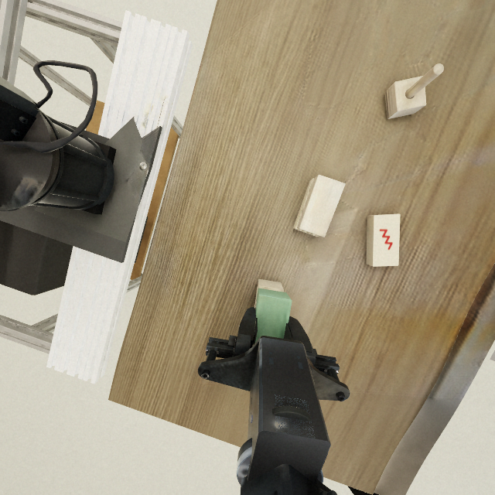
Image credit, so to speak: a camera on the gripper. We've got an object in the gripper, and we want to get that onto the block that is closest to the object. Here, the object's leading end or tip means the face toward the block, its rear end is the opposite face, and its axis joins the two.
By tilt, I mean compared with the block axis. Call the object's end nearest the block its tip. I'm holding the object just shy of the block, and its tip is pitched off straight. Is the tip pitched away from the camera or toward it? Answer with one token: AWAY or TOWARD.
AWAY
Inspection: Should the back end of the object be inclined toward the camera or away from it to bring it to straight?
The back end should be inclined 4.6° away from the camera.
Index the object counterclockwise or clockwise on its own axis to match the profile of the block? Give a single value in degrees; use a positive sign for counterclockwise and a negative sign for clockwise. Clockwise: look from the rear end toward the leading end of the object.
0.5
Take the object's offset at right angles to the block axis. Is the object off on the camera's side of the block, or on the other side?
the camera's side
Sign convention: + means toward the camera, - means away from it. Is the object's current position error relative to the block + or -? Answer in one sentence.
The error is +.
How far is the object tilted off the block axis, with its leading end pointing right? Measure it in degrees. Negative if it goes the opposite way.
-2.0
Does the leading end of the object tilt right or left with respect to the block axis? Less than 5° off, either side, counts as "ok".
ok
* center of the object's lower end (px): (267, 318)
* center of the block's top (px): (266, 312)
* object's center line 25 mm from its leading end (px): (269, 328)
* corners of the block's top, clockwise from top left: (258, 285), (284, 289), (275, 339), (250, 335)
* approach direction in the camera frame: [0.05, -0.12, 0.99]
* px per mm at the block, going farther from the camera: 0.8
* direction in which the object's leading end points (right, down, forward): [0.03, -0.04, 1.00]
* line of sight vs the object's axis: 22.1°
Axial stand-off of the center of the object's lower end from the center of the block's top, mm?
Unclear from this far: roughly 14 to 40 mm. A closer look would settle it.
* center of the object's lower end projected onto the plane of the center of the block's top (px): (266, 309)
